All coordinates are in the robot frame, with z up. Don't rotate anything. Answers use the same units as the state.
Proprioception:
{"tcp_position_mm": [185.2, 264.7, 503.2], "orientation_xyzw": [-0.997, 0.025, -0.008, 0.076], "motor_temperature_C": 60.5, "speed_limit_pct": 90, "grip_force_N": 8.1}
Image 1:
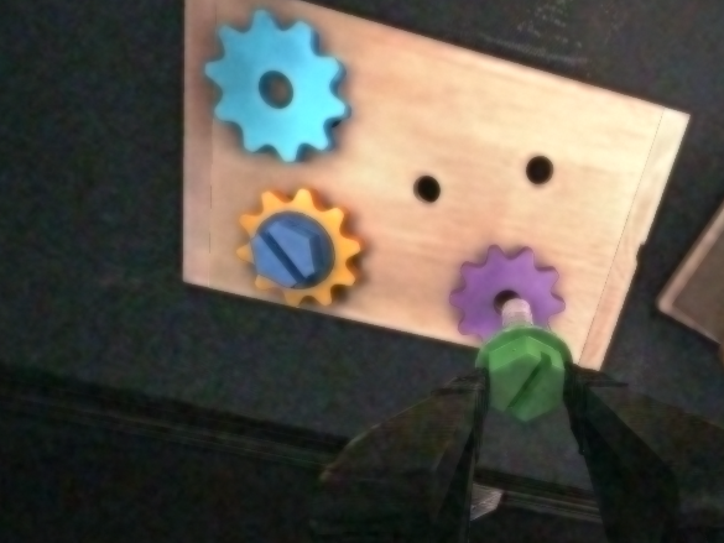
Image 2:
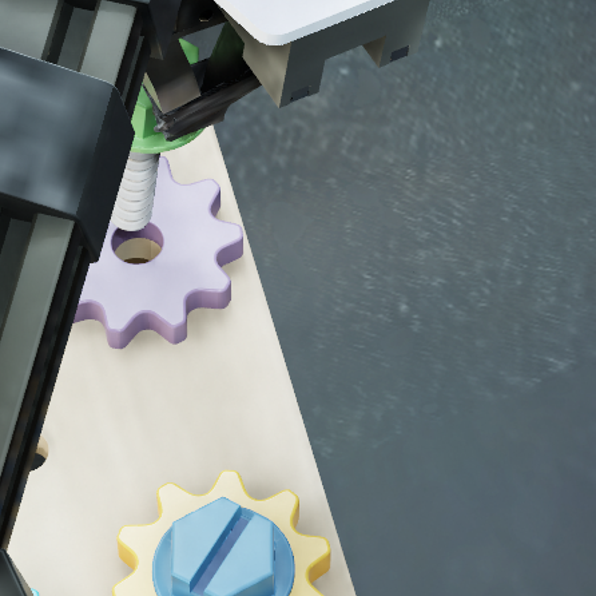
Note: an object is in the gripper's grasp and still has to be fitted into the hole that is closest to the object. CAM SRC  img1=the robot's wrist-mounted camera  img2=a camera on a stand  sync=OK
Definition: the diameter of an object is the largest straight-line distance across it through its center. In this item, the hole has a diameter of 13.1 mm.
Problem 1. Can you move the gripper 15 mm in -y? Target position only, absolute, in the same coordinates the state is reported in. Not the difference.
[185.2, 249.7, 503.2]
